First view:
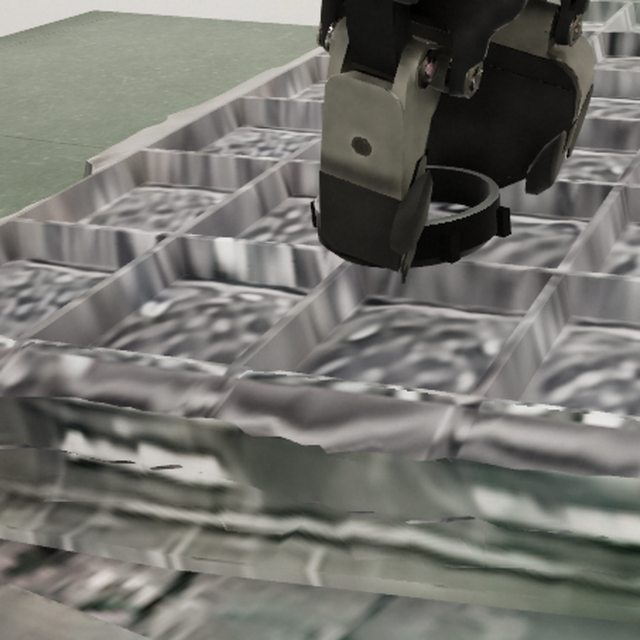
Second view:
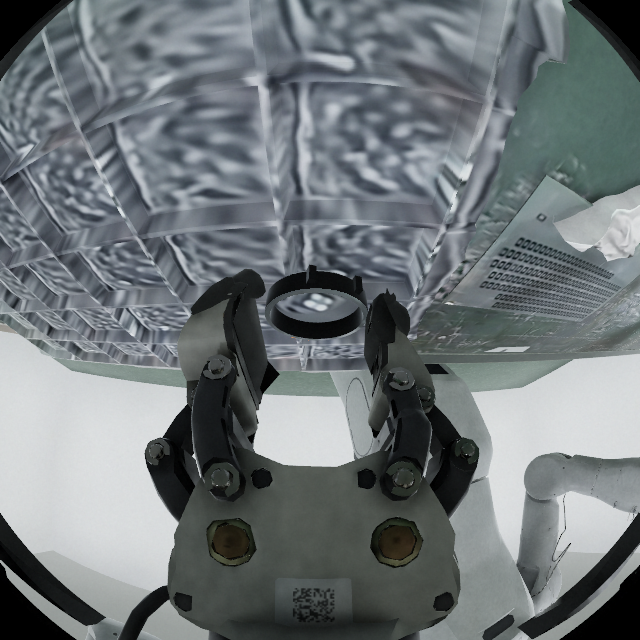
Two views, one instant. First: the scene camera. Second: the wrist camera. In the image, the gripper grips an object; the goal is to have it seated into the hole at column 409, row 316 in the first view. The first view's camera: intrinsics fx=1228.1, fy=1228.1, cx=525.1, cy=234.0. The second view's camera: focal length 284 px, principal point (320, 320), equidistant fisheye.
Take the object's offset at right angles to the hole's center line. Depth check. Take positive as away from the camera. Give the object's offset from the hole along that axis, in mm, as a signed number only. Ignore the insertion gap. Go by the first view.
+21.4

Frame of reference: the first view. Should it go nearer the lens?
Yes

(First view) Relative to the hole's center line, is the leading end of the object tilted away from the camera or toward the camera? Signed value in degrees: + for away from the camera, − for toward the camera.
-1

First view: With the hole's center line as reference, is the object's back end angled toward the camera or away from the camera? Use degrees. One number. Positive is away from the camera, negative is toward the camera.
+1

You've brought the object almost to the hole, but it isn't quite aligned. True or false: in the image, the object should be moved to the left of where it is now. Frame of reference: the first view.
True

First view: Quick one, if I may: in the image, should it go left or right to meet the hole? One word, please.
left
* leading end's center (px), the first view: (411, 237)
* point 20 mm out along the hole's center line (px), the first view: (403, 241)
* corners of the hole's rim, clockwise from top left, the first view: (241, 366), (361, 255), (554, 273), (470, 395)
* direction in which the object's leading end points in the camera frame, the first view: [0.04, 0.93, 0.36]
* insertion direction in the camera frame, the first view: [0.03, 0.93, 0.38]
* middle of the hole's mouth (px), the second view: (358, 267)
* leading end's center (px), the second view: (316, 297)
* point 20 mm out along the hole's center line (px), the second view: (362, 302)
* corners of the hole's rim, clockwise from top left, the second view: (284, 225), (439, 229), (409, 299), (294, 300)
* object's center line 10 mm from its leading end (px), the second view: (316, 315)
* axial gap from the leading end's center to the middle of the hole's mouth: 12.2 mm
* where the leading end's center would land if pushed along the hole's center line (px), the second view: (316, 276)
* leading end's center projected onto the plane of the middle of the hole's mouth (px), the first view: (414, 280)

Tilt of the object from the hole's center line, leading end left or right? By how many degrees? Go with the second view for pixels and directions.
right, 1 degree
